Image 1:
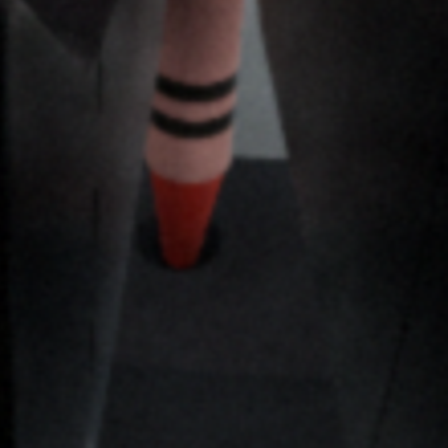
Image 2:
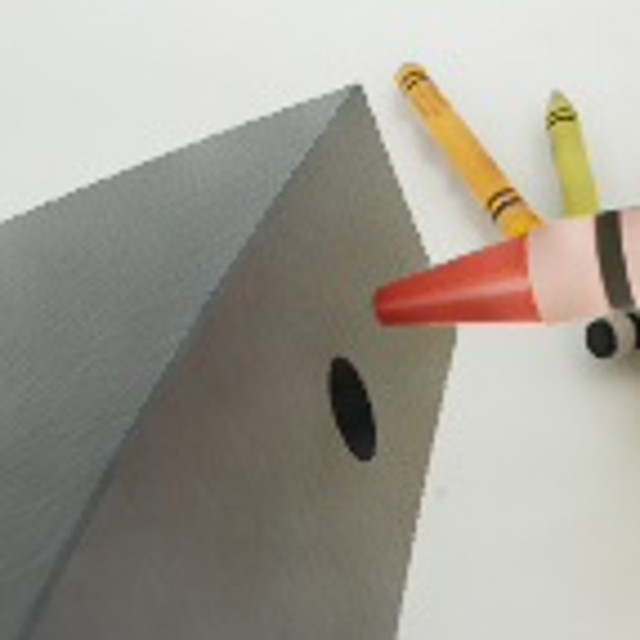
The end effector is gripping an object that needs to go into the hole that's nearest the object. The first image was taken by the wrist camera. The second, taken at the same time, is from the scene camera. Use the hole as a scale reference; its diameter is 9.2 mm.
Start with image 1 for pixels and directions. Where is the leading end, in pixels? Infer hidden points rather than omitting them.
(179, 259)
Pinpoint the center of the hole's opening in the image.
(178, 239)
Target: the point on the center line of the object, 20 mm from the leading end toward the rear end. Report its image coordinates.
(191, 99)
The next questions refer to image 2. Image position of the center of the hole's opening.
(353, 408)
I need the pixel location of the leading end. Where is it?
(378, 307)
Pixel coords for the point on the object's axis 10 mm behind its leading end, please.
(498, 283)
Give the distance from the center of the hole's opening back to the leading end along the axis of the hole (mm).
6
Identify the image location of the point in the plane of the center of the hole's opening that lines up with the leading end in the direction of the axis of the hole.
(309, 328)
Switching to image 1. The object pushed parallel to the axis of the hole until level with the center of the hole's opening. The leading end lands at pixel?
(178, 298)
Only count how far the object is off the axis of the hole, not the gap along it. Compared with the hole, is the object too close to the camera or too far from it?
Too close
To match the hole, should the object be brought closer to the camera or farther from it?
Farther
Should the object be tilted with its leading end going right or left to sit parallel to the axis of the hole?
Right
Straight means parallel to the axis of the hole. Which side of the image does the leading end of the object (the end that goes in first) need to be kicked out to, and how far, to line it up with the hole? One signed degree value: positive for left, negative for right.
-2°
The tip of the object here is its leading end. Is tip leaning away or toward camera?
toward
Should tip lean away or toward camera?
away
